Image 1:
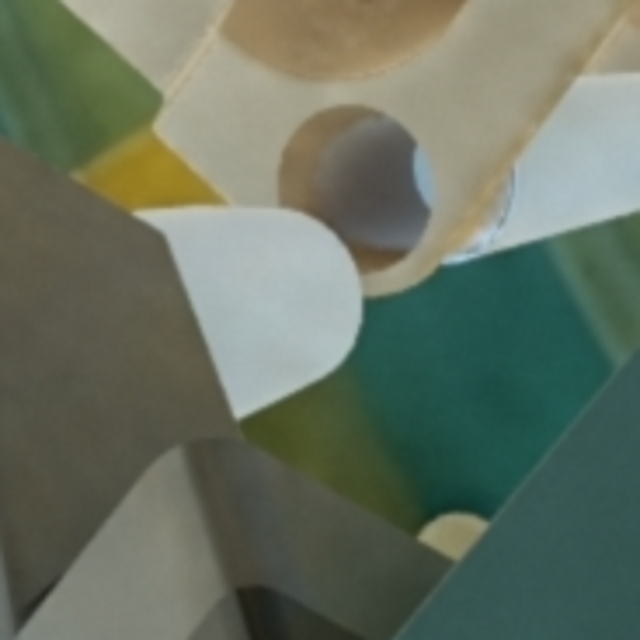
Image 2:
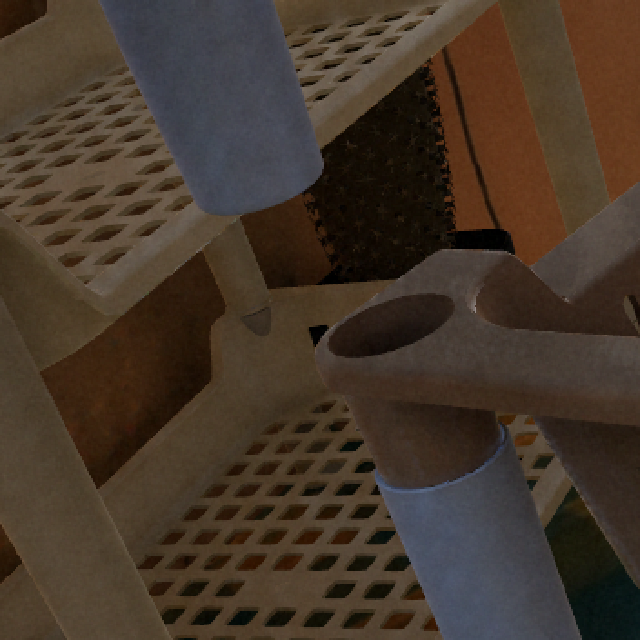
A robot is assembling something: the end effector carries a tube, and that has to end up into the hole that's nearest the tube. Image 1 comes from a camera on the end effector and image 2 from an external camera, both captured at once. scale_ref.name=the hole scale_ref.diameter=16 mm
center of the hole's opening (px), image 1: (353, 188)
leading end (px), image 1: (280, 296)
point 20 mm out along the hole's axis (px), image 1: (260, 202)
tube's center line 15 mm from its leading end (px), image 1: (212, 311)
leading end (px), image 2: (261, 185)
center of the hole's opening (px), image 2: (391, 325)
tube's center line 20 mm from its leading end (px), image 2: (193, 14)
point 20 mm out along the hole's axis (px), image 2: (333, 172)
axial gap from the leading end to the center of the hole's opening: 21.5 mm
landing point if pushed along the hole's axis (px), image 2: (328, 349)
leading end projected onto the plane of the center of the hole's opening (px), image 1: (379, 273)
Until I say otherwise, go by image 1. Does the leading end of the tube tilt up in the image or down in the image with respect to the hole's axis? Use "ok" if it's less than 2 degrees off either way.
ok
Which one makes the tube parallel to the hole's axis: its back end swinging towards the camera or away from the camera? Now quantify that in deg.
away, 5 degrees
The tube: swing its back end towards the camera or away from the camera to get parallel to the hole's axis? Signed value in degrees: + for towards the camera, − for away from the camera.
-5
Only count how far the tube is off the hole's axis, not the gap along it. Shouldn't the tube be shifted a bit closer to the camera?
No
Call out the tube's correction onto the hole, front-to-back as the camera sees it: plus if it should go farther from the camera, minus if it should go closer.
+0.7 mm
